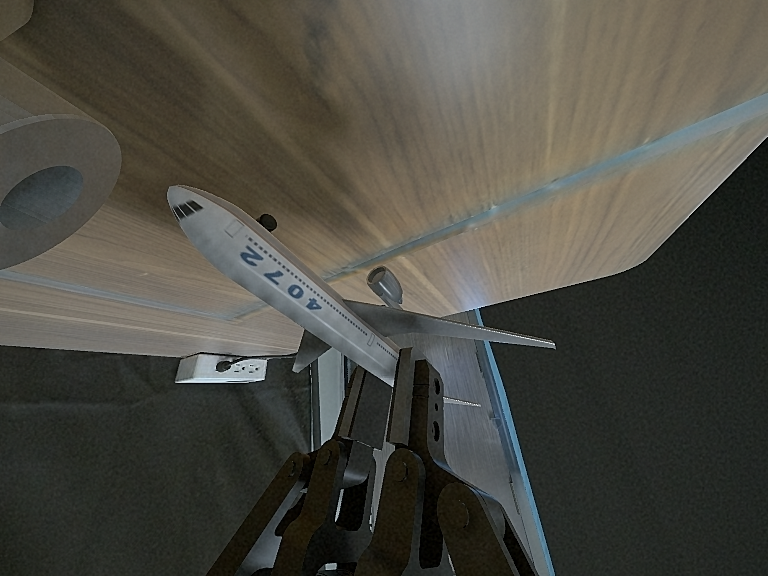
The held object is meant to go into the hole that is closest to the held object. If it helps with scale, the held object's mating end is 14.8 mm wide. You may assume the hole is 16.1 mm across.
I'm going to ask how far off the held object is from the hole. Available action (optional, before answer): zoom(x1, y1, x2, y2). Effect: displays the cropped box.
zoom(0, 0, 470, 470)
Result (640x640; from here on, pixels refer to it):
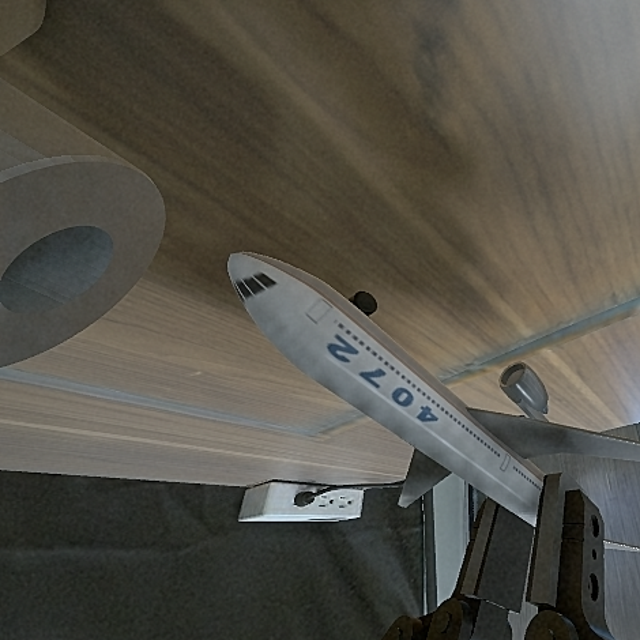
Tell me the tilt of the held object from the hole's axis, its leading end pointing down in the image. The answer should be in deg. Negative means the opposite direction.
-9
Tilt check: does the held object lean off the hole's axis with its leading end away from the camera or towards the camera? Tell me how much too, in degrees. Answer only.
Towards, 8°
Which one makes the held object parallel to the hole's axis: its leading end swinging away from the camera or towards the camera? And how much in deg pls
Away, 8°
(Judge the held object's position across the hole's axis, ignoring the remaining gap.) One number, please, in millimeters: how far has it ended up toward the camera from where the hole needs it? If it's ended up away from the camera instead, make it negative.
+5 mm
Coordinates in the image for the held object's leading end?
(230, 254)
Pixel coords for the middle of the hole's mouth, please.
(62, 270)
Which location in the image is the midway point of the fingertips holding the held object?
(538, 507)
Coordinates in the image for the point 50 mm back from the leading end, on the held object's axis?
(437, 421)
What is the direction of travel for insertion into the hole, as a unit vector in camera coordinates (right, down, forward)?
[-0.70, -0.51, -0.50]
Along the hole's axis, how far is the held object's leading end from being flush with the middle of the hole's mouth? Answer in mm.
14 mm
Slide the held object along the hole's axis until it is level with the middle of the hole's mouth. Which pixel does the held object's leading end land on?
(117, 183)
